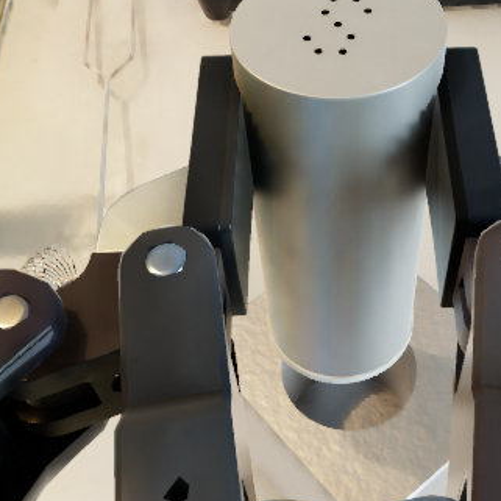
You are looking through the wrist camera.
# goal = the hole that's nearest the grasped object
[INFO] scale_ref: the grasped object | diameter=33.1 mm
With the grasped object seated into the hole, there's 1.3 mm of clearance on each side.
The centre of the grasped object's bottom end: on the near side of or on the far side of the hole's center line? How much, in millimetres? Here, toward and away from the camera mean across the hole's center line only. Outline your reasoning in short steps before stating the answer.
Lower end at [340, 319], hole at [348, 367]
Gap along the axis ≈ 30.8 mm
Pushed straight in, it lands at [339, 384]
Its miss has a component of 17.1 px to the near side
Scale that way ≈ 3.39 px/mm
Offset = 17.1 / 3.39 = 5.0 mm
Final answer: Near side, 5.0 mm
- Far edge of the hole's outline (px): [349, 310]
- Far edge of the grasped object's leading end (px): [341, 261]
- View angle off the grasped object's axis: 33°
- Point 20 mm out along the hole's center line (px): [350, 326]
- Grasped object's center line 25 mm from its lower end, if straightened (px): [341, 252]
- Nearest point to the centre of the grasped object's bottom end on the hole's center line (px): [351, 301]
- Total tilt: 1°
